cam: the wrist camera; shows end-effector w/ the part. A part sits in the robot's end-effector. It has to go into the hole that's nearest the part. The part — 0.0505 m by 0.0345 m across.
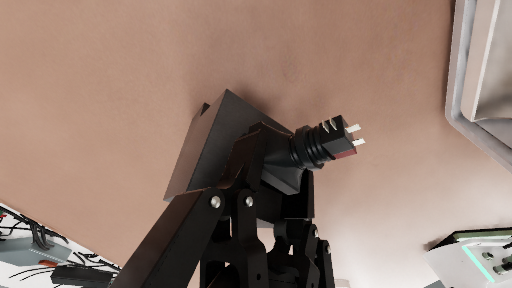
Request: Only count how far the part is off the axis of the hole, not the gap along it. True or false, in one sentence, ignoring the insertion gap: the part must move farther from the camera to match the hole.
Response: True, it must move farther from the camera.
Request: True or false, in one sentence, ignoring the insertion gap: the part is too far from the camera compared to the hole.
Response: False, it is not too far from the camera.
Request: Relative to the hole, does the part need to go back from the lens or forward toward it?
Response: Back from the lens, 9.0 mm.
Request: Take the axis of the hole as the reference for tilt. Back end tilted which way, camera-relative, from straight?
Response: Away from the camera.
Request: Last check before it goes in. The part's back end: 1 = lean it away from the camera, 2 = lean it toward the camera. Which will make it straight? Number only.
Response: 2
